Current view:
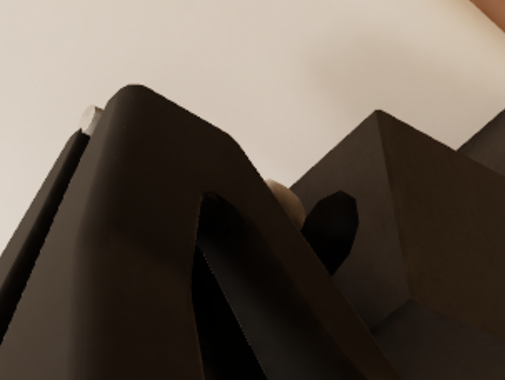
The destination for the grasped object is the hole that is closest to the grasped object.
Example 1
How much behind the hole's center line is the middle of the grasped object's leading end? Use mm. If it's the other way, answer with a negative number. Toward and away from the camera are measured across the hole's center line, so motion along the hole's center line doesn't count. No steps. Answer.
3
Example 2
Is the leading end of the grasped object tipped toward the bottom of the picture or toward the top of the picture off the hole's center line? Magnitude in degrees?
1° down
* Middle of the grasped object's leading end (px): (294, 223)
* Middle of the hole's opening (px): (324, 238)
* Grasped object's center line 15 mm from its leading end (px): (180, 168)
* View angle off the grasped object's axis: 59°
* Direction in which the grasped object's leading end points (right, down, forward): [0.75, 0.38, 0.55]
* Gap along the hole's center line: 3 mm
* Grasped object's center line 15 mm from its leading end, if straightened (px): (179, 170)
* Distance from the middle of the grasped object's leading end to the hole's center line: 3 mm
